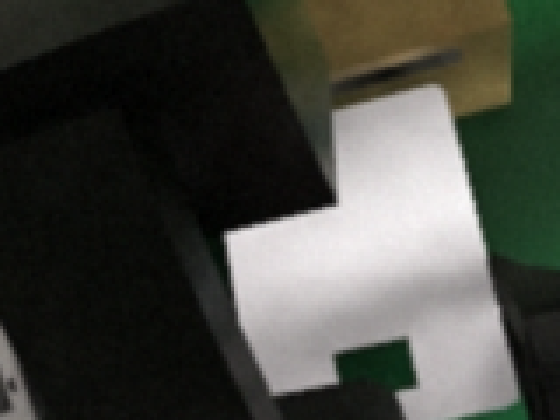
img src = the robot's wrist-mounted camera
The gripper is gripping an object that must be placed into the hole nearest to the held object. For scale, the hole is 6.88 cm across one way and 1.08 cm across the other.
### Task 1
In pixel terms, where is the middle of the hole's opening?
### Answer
(324, 92)
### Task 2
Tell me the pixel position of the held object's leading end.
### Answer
(327, 118)
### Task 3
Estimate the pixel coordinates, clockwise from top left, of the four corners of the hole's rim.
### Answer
(207, 120), (439, 53), (442, 65), (221, 128)
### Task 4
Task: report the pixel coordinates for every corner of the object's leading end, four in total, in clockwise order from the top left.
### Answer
(214, 143), (439, 80), (443, 93), (227, 152)
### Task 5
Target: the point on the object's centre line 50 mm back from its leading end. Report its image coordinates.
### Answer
(362, 292)
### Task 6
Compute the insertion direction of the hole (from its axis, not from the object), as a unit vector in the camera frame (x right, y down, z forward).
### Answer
[-0.23, -0.96, 0.18]
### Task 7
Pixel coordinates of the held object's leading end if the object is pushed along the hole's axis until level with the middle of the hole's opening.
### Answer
(322, 92)
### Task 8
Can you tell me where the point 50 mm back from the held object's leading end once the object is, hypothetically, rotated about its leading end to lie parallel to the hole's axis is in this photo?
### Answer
(367, 292)
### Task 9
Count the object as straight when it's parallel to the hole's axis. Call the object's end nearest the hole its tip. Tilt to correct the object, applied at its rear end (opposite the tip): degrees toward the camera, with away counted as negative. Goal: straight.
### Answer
-7°
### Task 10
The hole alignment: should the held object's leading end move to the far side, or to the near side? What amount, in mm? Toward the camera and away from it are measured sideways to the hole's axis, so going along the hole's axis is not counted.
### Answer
Unclear from this view: probably between 9.0 mm to the near side and 4.0 mm to the far side. A closer look or another angle would help.
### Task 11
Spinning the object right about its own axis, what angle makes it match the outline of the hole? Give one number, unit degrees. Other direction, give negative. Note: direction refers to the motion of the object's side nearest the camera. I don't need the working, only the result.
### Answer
0
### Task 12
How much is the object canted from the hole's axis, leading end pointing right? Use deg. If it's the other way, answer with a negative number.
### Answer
2
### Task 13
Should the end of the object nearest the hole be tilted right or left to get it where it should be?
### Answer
left
